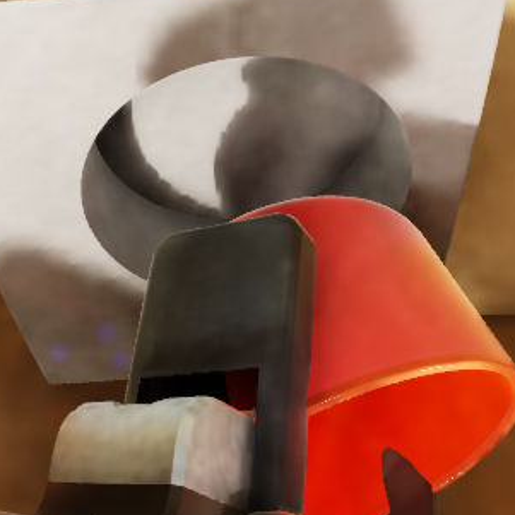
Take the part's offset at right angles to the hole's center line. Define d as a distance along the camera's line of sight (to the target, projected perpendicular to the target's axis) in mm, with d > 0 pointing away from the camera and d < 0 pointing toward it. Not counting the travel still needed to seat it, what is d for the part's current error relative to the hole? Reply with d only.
15.8

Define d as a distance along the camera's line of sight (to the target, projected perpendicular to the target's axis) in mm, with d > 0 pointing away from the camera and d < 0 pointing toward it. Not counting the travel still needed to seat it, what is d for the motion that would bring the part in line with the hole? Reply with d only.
-15.8

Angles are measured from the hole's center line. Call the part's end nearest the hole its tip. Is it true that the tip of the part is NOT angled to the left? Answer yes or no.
no

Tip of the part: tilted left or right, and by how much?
Left by 9°

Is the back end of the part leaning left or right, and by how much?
Right, 9°

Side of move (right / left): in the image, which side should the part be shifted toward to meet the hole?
Left
